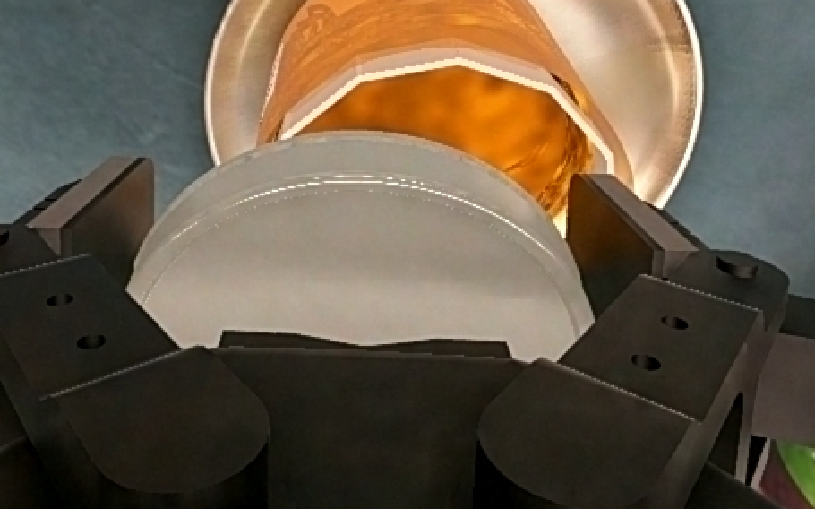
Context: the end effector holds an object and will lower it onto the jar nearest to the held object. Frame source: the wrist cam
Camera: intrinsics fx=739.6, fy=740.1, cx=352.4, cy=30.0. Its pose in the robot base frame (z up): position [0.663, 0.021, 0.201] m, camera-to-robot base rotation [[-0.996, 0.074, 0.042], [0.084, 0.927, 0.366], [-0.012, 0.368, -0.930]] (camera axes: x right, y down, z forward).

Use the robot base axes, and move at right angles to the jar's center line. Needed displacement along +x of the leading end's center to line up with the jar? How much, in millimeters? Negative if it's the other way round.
-18
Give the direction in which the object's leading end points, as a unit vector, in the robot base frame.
[0.00, -0.01, -1.00]
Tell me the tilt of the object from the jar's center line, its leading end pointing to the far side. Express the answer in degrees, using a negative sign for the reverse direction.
-1
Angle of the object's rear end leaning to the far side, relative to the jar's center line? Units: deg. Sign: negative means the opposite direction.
1
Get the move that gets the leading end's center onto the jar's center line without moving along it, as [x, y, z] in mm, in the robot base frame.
[-18.0, -5.3, 0.0]
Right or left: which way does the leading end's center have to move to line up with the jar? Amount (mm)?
Right, 18 mm
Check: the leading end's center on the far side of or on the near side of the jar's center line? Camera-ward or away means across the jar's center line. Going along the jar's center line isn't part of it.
Far side
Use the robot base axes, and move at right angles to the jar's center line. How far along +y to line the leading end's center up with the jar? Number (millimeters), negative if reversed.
-5
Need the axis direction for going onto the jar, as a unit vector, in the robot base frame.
[0.00, 0.00, -1.00]
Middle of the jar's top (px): (438, 225)
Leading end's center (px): (354, 327)
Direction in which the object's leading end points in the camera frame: [0.01, -0.38, 0.93]
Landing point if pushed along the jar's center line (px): (355, 251)
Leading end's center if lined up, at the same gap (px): (449, 299)
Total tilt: 1°
